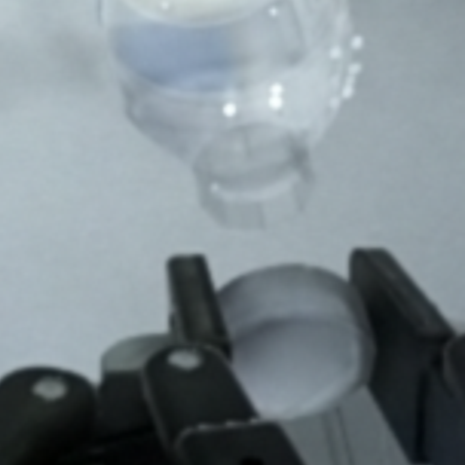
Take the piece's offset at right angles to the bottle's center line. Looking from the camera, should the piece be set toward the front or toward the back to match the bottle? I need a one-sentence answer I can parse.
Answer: It should be set toward the back.

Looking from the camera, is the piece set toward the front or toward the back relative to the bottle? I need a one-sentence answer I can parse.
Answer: It is set toward the front.

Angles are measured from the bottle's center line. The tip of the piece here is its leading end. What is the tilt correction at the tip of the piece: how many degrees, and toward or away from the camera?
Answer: 6° toward the camera

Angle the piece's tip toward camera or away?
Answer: toward

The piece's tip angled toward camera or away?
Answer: away
